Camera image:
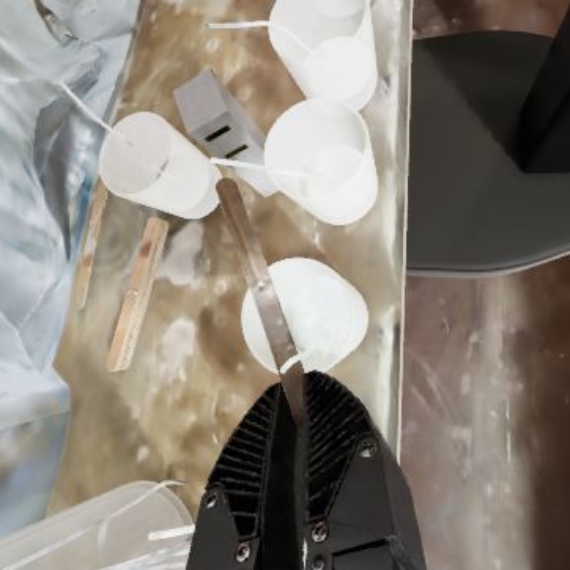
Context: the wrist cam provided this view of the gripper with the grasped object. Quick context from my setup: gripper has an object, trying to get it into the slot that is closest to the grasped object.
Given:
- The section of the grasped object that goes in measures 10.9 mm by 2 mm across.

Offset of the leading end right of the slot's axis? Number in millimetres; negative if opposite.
-5.4

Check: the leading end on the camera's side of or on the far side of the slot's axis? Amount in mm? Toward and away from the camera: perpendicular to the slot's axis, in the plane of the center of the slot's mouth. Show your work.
Leading end at (223, 178), slot at (217, 133)
Gap along the axis ≈ 23.2 mm
Pushed straight in, it lands at (209, 141)
Its miss has a component of 4.8 px away from the camera
Scale that way ≈ 1.2 px/mm
Offset = 4.8 / 1.2 = 4.0 mm
=> far side, 4.0 mm

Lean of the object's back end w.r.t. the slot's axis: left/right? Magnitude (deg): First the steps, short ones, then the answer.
Leading end at (223, 178)
50 mm back along its center line: (254, 267)
If it were straight, that would be at (256, 267)
The difference has a component of 1.9 px left
At about 2.15 px/mm, that's 1.9 / 2.15 = 0.9 mm
Its back end leans asin(0.9 / 50) = 1° that way, so its leading end points right
=> left, 1°

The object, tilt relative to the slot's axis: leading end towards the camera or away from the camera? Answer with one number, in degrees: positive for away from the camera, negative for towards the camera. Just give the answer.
1
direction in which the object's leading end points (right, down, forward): [-0.35, -0.89, 0.29]
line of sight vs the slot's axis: 54°
